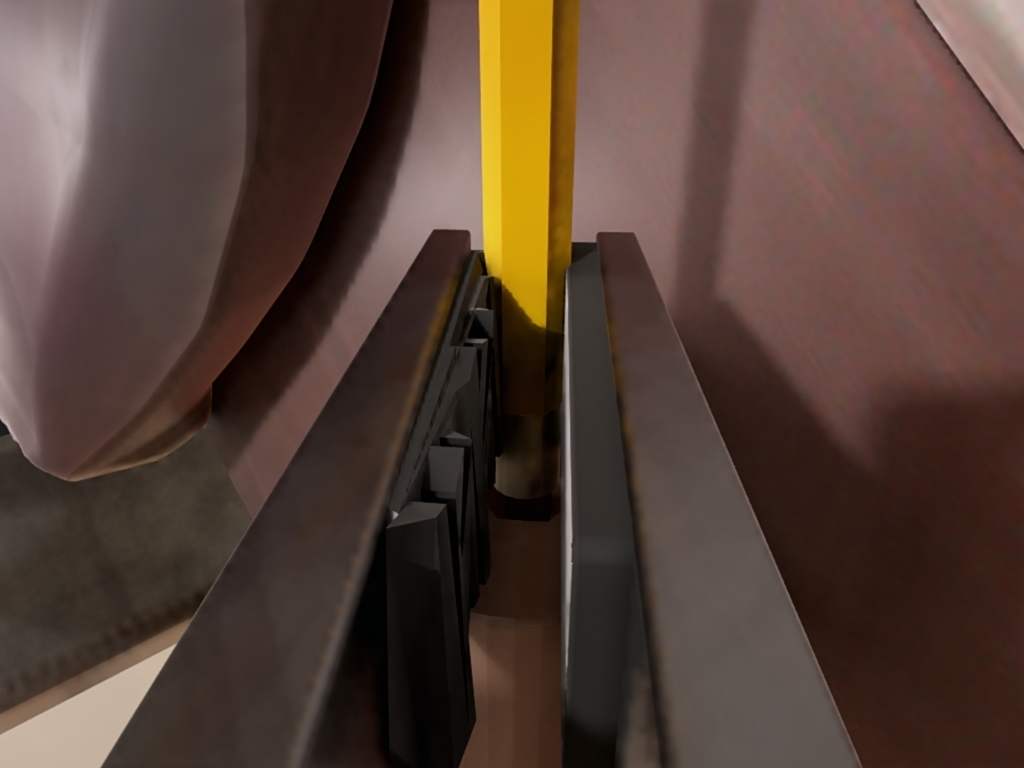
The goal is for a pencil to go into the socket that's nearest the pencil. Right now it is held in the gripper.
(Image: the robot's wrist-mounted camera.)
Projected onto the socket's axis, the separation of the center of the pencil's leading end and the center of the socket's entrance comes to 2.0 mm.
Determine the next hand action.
It's lined up and straight, so guide it straight in.
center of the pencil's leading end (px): (525, 478)
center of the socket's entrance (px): (526, 493)
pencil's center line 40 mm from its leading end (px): (528, 83)
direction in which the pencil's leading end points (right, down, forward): [0.00, 0.87, 0.49]
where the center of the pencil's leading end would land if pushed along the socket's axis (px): (525, 493)
